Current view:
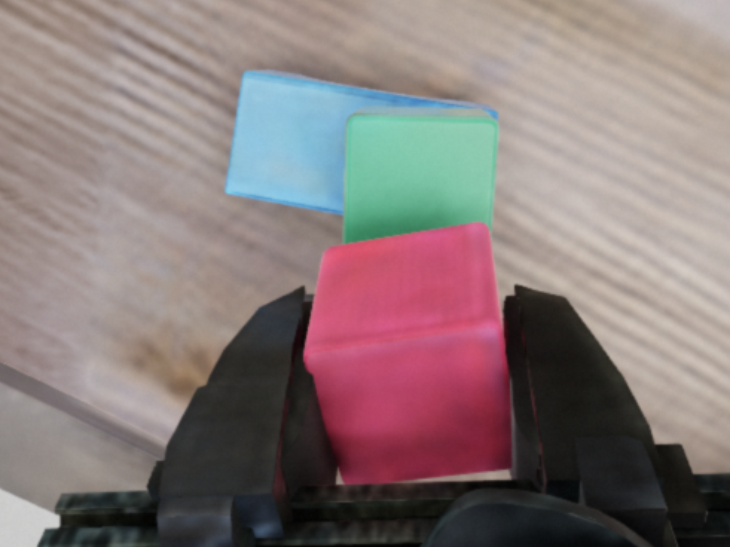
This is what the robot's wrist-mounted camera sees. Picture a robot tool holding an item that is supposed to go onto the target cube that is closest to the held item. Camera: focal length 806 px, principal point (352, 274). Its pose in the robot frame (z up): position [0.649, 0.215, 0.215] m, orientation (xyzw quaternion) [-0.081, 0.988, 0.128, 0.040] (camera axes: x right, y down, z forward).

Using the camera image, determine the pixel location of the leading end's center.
(416, 301)
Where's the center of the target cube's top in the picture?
(418, 192)
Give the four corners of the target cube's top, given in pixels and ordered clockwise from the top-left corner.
(343, 112), (501, 116), (491, 270), (340, 263)
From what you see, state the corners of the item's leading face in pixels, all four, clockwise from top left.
(319, 242), (487, 217), (507, 355), (355, 373)
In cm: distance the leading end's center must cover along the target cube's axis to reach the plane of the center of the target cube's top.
Can't tell exactly from nearly end-on: probably 0.9 to 2.5 cm. A side view would help.
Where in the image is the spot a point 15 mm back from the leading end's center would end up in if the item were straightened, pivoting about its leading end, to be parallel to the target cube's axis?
(414, 326)
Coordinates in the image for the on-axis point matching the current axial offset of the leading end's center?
(417, 203)
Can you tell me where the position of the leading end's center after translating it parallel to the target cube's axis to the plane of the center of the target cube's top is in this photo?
(418, 282)
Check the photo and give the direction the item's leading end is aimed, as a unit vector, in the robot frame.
[0.08, -0.33, -0.94]
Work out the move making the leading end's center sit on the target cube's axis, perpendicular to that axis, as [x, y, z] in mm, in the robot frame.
[3.1, -17.8, 0.0]
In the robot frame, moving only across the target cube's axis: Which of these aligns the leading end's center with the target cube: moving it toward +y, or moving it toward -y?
-y
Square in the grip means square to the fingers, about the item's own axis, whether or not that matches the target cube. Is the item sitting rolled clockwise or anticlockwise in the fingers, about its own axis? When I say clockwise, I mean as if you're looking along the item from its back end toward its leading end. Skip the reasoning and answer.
Anticlockwise
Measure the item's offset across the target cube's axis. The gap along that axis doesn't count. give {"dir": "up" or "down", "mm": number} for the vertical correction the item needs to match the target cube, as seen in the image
{"dir": "up", "mm": 18}
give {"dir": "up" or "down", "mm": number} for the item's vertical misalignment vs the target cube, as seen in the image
{"dir": "down", "mm": 18}
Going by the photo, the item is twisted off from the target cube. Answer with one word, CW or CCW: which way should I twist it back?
CW
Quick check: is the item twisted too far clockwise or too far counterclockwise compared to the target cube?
counterclockwise
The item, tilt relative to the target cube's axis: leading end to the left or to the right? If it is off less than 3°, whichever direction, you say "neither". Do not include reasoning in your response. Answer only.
neither
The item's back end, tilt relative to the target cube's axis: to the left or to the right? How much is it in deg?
1.4° right
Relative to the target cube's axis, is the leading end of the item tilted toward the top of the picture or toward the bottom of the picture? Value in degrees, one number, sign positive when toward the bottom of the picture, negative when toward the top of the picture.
-19.5
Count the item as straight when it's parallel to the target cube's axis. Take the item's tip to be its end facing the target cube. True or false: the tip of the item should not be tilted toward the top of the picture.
True
